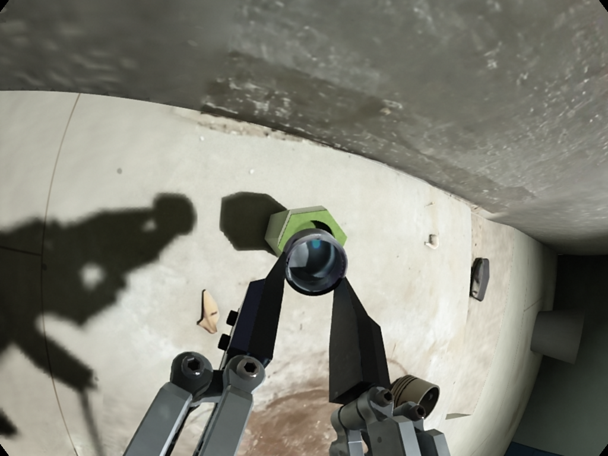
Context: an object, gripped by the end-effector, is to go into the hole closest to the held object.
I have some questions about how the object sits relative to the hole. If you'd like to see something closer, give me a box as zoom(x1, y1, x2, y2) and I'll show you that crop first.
zoom(240, 180, 370, 310)
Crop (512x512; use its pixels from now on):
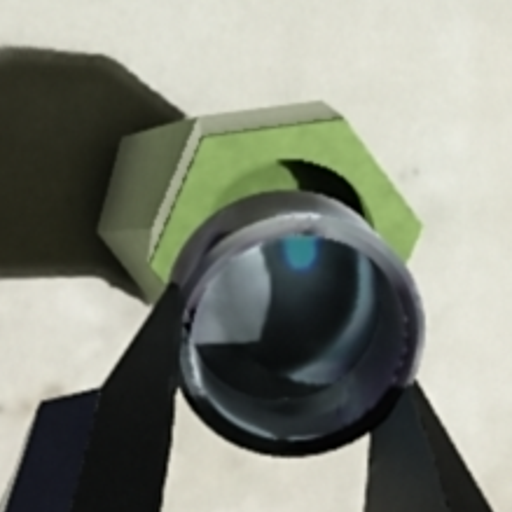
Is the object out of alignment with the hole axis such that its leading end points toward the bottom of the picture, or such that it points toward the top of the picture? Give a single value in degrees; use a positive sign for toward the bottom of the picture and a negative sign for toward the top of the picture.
0
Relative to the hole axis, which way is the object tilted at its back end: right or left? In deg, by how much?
2° right
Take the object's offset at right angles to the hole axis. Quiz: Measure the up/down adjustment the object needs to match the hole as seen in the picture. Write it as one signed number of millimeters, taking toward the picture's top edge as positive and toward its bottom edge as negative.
-3.8 mm
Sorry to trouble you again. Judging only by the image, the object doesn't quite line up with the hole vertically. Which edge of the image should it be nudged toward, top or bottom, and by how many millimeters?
Bottom, 3.8 mm
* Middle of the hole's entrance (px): [287, 246]
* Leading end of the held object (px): [280, 301]
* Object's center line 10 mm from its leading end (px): [291, 326]
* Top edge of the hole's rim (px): [288, 158]
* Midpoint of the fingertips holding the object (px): [282, 343]
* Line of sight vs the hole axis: 15°
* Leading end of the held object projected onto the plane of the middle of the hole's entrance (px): [256, 225]
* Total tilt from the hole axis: 2°
